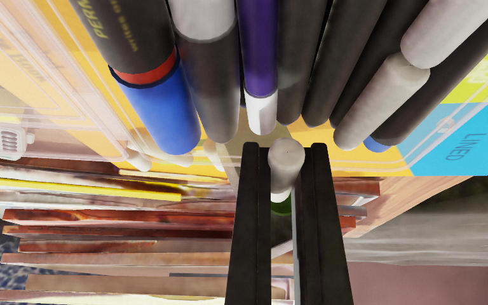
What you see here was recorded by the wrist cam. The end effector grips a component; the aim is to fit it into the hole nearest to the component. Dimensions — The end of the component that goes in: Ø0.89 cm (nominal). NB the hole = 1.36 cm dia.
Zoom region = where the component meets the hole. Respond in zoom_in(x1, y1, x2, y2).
zoom_in(230, 140, 340, 250)
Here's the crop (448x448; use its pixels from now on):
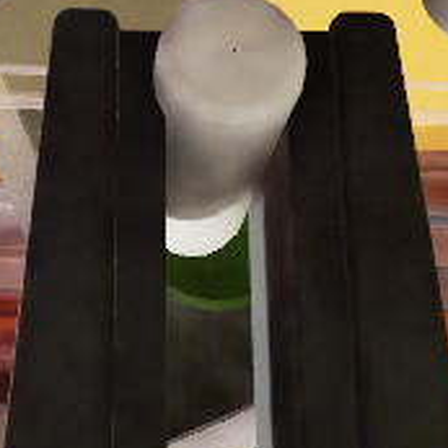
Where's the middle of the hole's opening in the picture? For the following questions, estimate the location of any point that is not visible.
[215, 217]
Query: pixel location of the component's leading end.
[191, 208]
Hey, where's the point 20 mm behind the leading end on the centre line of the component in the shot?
[211, 134]
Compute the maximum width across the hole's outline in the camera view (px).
168
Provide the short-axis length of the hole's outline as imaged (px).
159
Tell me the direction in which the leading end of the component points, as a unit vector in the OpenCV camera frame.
[0.01, 0.35, 0.94]
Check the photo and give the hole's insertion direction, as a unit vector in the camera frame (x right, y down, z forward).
[0.00, 0.36, 0.93]
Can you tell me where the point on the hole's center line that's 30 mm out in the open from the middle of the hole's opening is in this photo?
[257, 97]
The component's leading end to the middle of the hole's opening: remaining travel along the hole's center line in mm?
0.9 mm
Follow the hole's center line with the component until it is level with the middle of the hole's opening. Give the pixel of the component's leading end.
[190, 211]
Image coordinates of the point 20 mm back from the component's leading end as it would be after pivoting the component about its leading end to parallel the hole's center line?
[212, 133]
